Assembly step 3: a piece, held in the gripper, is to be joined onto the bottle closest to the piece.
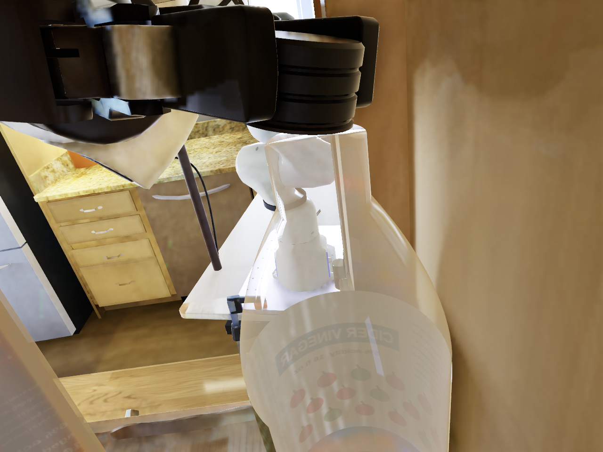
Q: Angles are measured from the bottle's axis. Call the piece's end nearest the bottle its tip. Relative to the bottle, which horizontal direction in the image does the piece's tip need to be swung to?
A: Right

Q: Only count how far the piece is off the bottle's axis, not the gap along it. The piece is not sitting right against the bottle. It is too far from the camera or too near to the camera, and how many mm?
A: Too far from the camera, by 5 mm.

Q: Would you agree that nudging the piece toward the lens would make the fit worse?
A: No

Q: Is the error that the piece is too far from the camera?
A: Yes

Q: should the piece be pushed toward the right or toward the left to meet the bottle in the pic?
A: toward the right

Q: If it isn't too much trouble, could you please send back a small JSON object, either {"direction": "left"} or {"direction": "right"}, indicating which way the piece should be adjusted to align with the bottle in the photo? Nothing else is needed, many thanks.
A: {"direction": "right"}
